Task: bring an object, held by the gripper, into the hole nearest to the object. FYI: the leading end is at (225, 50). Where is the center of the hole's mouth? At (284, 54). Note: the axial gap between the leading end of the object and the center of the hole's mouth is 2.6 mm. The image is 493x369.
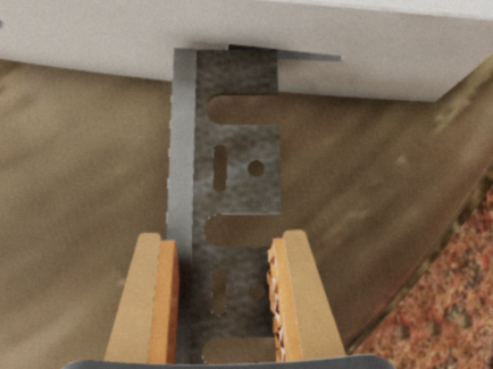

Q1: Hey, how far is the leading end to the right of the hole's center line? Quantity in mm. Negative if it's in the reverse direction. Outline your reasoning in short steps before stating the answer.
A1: Leading end at (225, 50), hole at (284, 54)
Gap along the axis ≈ 2.6 mm
Pushed straight in, it lands at (226, 41)
Its miss has a component of 59.7 px to the left
Scale that way ≈ 4.08 px/mm
Offset = 59.7 / 4.08 = 14.6 mm
Final answer: -14.6

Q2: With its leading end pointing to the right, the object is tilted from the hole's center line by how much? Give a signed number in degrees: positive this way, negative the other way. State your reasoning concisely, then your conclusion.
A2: Leading end at (225, 50)
50 mm back along its center line: (223, 265)
If it were straight, that would be at (201, 264)
The difference has a component of 21.8 px to the right
At about 4.71 px/mm, that's 21.8 / 4.71 = 4.6 mm
Its tail end leans asin(4.6 / 50) = 5° that way, so its leading end points to the left
Final answer: -5

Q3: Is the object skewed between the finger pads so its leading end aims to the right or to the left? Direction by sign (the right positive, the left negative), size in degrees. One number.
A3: 2

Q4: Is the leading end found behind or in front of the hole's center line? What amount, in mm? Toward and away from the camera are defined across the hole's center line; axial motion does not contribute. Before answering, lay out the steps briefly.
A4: Leading end at (225, 50), hole at (284, 54)
Gap along the axis ≈ 2.6 mm
Pushed straight in, it lands at (226, 41)
Its miss has a component of 9.2 px toward the viewer
Scale that way ≈ 1.53 px/mm
Offset = 9.2 / 1.53 = 6.0 mm
Final answer: In front, 6.0 mm
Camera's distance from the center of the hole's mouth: 13.4 cm
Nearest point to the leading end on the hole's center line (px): (284, 64)
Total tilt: 5°
